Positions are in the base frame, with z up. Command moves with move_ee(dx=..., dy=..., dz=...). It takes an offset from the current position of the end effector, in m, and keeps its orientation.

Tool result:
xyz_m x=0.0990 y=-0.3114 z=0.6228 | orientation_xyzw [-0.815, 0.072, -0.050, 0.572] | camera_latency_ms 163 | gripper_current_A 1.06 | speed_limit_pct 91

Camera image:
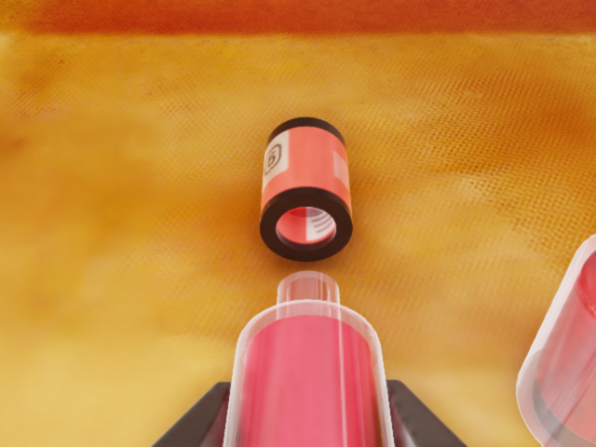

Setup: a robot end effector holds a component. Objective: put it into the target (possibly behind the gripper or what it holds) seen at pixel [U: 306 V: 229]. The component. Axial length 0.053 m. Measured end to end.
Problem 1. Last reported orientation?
[-0.815, 0.072, -0.050, 0.572]
